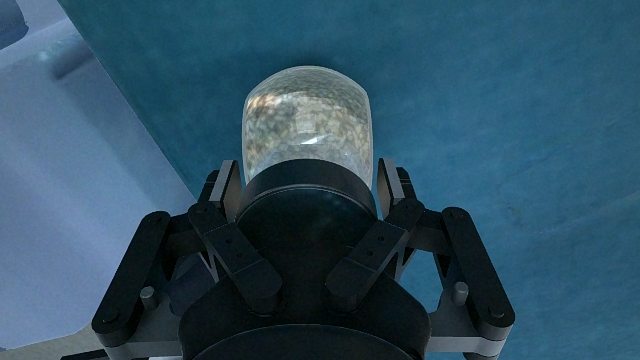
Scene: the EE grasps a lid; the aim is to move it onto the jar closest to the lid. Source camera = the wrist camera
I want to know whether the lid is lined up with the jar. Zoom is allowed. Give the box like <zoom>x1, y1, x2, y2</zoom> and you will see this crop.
<zoom>190, 70, 390, 270</zoom>
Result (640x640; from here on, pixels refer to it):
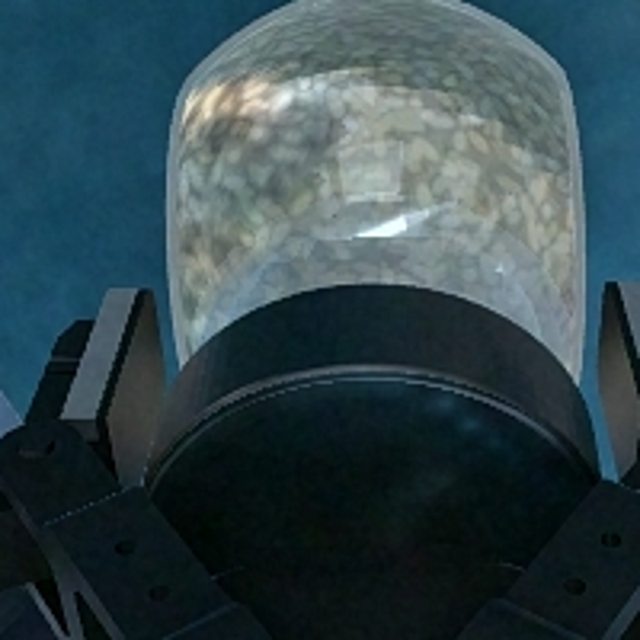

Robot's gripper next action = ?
Move the lid 2.6 mm away from the camera. Then push it straight on.

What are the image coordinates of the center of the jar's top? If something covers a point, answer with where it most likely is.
[381, 441]

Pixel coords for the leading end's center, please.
[375, 464]

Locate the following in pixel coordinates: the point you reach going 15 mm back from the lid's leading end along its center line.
[373, 535]

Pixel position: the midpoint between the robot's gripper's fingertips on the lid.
[379, 321]

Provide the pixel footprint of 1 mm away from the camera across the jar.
4.9

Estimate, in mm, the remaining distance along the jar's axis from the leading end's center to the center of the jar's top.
8.4 mm

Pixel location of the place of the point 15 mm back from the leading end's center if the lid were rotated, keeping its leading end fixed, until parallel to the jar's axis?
[375, 536]

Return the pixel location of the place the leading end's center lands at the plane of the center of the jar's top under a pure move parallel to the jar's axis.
[376, 429]

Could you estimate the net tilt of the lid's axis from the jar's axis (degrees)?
1°
